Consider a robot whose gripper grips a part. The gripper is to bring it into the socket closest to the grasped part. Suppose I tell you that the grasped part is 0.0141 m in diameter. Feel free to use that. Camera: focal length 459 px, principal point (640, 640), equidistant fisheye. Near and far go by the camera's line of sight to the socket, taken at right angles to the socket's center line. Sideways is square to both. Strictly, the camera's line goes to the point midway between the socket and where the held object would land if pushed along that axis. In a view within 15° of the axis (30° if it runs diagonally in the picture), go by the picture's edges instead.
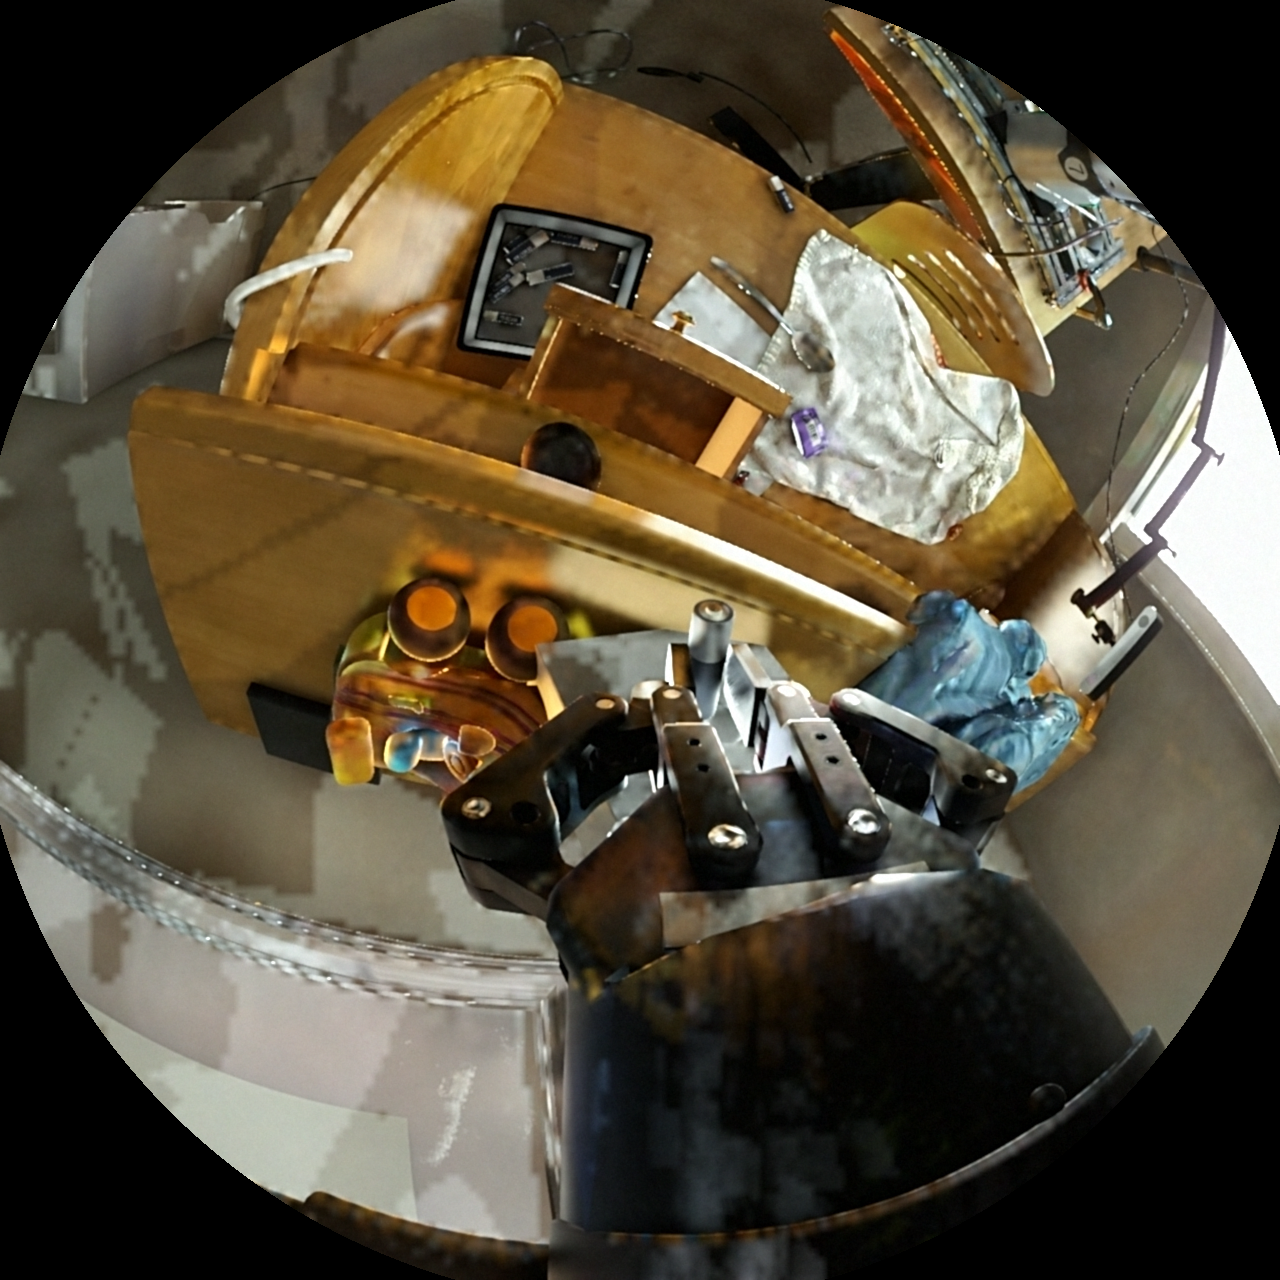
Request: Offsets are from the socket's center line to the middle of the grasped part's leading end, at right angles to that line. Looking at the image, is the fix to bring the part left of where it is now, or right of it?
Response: The fix is to bring it right.
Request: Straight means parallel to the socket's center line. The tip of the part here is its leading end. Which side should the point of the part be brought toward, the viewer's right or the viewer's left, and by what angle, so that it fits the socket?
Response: The viewer's left, 14.5°
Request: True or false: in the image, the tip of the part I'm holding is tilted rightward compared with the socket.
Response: True
